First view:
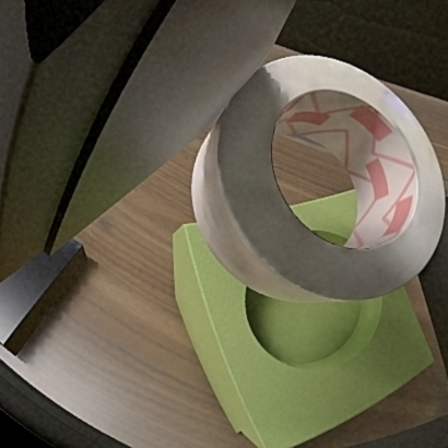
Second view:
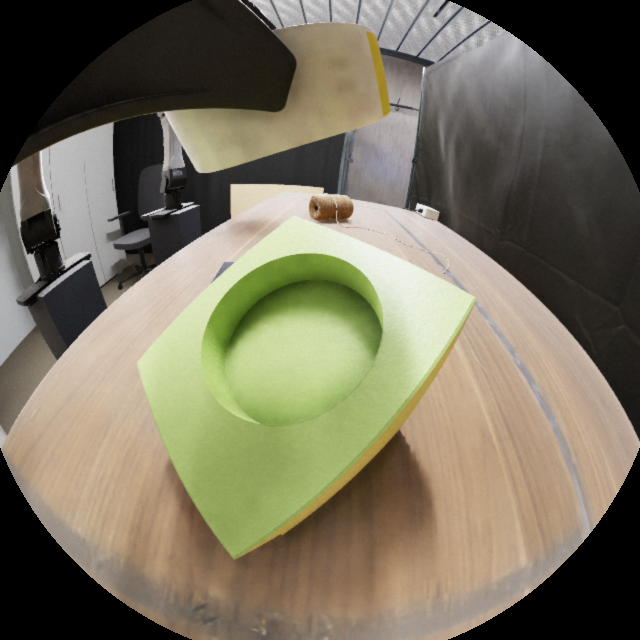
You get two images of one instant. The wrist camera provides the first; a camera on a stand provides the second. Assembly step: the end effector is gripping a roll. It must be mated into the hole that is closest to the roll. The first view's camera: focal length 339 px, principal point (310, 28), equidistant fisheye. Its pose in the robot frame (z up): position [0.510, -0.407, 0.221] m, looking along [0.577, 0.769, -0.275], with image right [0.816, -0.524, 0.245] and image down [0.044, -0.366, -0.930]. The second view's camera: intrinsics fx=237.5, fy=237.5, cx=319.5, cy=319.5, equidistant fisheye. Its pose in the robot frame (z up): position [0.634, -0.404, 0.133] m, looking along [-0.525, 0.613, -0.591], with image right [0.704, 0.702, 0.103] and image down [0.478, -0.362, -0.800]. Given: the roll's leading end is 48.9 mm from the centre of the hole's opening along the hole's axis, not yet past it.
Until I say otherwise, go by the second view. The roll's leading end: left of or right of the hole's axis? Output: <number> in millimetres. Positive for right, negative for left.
29.2

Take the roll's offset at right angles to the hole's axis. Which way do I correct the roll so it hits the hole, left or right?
left

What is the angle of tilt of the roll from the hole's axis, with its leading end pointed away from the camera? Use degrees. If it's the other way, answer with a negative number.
0.7

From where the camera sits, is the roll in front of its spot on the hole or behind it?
behind

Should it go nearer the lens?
Yes

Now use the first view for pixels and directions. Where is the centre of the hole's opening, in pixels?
(320, 299)

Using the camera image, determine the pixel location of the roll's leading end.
(300, 195)

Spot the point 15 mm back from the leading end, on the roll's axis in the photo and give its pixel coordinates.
(325, 180)

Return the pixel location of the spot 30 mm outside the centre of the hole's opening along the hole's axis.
(361, 297)

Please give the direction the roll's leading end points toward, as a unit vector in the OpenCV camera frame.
[-0.48, 0.64, 0.60]

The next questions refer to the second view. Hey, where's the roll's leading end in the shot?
(288, 126)

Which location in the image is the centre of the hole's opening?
(280, 323)

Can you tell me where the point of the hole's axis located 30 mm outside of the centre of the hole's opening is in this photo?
(235, 260)

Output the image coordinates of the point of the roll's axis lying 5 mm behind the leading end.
(284, 114)

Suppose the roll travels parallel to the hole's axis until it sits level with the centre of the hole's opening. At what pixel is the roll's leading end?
(324, 232)

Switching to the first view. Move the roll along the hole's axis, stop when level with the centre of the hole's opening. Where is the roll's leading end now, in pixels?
(248, 223)

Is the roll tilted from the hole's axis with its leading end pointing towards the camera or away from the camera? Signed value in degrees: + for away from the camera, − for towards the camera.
-0.8

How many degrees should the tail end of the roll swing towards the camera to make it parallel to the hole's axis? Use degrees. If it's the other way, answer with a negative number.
0.8
